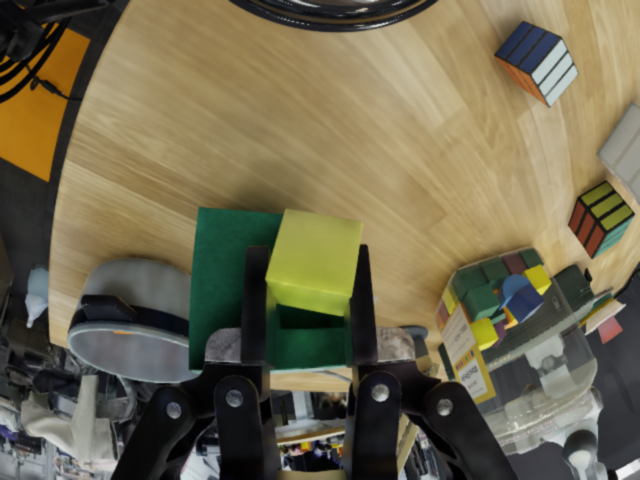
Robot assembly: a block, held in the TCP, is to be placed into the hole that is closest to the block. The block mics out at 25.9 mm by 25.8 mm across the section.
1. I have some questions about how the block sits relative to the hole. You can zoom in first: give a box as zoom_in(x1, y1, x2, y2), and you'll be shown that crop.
zoom_in(250, 220, 380, 350)
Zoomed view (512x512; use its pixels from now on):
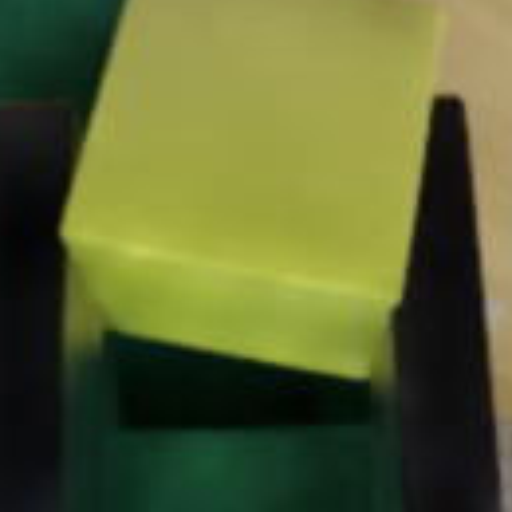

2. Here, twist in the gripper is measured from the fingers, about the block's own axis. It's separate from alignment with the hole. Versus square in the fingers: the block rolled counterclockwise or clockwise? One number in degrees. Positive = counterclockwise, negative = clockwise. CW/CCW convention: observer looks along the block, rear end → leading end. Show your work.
Across its leading end, its midline runs from [130, 206] to [389, 255]
Square in the fingers, that would run from [127, 232] to [391, 229]
So it's rolled about 12° clockwise
Answer: -12

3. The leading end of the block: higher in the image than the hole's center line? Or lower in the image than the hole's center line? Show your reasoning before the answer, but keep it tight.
Leading end at [259, 231], hole at [241, 299]
Gap along the axis ≈ 7.5 mm
Pushed straight in, it lands at [236, 256]
Its miss has a component of 42.6 px up in the image
Scale that way ≈ 9.16 px/mm
Offset = 42.6 / 9.16 = 4.7 mm
Answer: higher

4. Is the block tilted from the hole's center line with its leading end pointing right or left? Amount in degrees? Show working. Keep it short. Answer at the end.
Leading end at [259, 231]
20 mm back along its center line: [260, 147]
If it were straight, that would be at [334, 148]
The difference has a component of 71.0 px left
At about 11.51 px/mm, that's 71.0 / 11.51 = 6.2 mm
Its rear end leans asin(6.2 / 20) = 18° that way, so its leading end points right
Answer: right, 18°

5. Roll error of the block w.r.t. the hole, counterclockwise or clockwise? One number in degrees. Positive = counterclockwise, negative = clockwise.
-17

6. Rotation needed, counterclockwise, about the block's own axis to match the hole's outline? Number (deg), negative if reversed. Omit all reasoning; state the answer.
+17
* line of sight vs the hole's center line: 25°
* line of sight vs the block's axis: 20°
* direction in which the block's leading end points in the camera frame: [-0.02, 0.46, 0.89]
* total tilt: 18°
